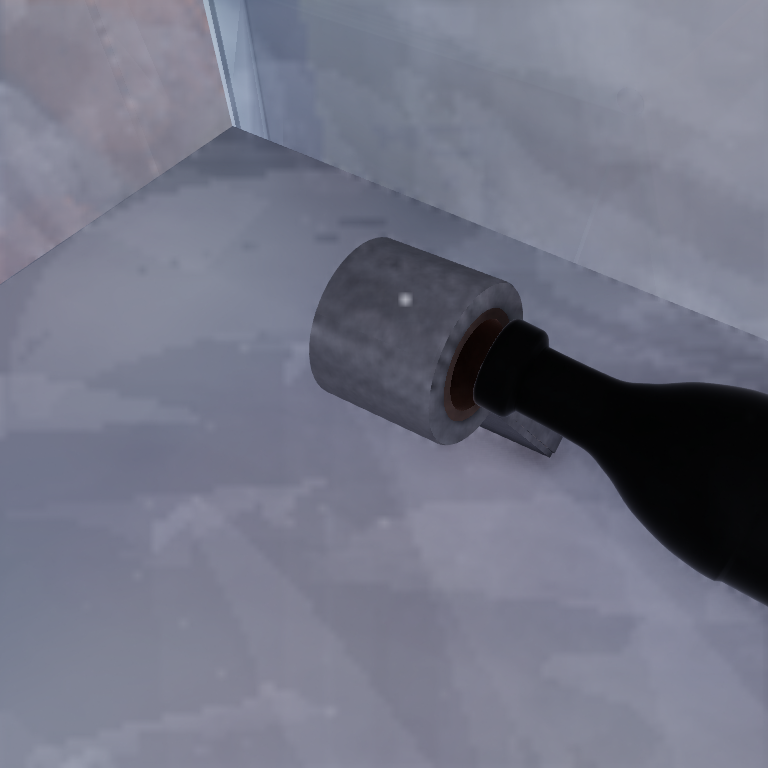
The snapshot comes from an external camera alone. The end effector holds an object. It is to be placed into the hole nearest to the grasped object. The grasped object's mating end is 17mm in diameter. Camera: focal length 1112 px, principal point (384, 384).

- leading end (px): (493, 359)
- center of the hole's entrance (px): (477, 365)
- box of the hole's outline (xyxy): [450, 318, 503, 410]
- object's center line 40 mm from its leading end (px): (702, 466)
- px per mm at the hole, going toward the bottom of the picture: 5.5
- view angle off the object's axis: 78°
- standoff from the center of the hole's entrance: 4.2 mm
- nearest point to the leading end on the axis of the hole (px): (497, 373)
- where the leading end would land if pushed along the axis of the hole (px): (473, 351)

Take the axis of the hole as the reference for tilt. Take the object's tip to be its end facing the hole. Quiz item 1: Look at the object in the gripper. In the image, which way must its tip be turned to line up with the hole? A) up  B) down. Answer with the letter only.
B

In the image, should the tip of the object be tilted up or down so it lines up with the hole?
down

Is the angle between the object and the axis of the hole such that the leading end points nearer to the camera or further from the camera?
nearer

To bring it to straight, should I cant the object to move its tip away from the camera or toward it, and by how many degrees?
Tip away from the camera, 12°

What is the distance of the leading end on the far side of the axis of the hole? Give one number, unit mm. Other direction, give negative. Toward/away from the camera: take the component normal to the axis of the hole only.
-4.0
